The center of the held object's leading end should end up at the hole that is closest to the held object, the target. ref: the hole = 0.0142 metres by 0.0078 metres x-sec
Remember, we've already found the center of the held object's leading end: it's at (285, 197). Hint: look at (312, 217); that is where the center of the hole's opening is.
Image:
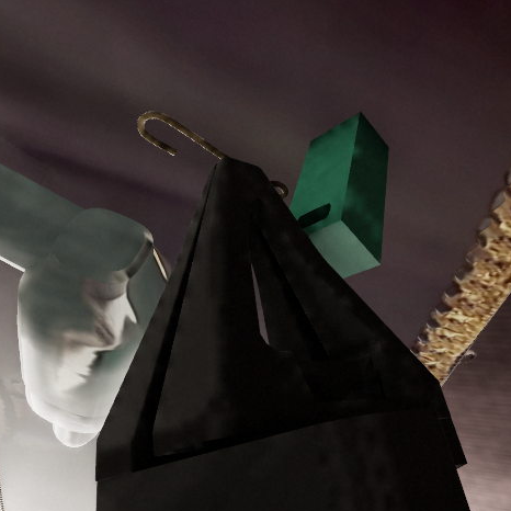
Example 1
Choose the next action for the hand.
Swing the held object's back end 14 deg to the right and 4 deg further from the camera, pivoting on its leading end. Move the held object 2.1 mm to the right. Then push it straight in.
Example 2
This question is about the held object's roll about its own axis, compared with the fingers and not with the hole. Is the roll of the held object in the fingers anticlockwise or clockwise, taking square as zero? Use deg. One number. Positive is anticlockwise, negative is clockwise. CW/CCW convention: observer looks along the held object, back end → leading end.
-1
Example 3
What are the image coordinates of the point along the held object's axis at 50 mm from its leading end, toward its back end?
(146, 110)
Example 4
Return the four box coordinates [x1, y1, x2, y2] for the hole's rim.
[294, 203, 330, 231]
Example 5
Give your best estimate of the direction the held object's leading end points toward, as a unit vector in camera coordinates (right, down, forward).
[0.80, 0.50, 0.35]
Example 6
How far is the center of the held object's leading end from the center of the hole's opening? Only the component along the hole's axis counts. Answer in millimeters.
10.5 mm
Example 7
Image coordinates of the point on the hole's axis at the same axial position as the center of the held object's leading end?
(291, 194)
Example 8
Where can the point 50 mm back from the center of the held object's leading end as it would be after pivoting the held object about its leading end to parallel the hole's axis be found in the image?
(174, 76)
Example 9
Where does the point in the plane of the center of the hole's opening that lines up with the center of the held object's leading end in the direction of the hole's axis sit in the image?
(306, 219)
